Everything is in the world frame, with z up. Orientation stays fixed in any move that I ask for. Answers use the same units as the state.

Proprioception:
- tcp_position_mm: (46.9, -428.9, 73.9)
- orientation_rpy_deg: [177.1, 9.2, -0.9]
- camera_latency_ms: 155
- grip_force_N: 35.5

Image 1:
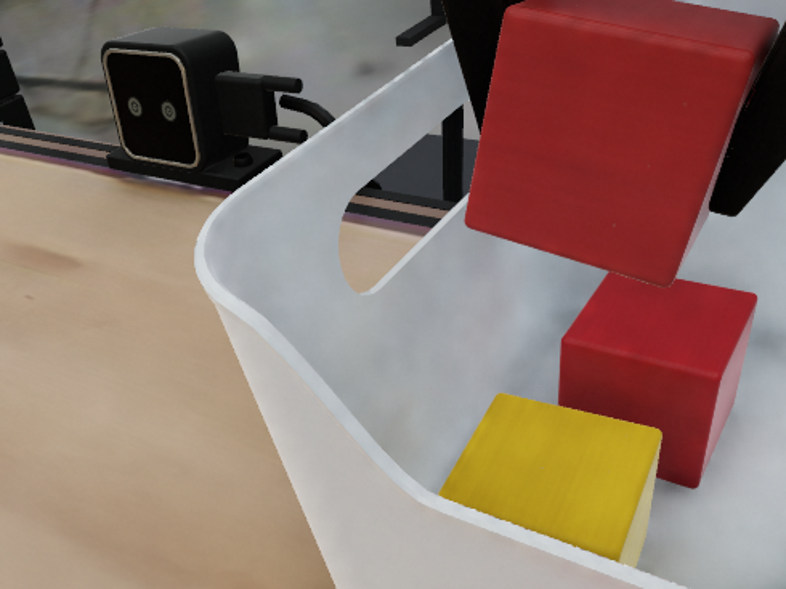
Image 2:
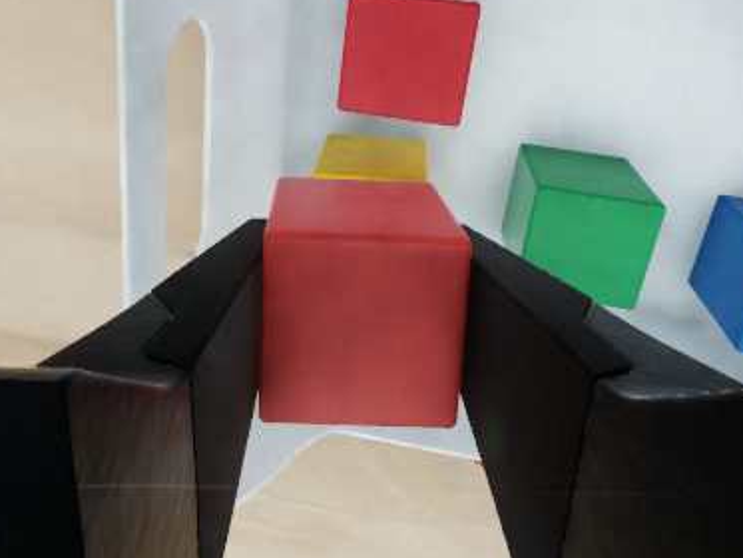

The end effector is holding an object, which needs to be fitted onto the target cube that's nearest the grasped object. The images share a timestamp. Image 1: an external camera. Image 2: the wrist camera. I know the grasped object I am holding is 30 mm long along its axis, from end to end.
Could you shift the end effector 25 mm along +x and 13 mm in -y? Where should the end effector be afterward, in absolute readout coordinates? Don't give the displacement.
(71.9, -441.9, 73.9)
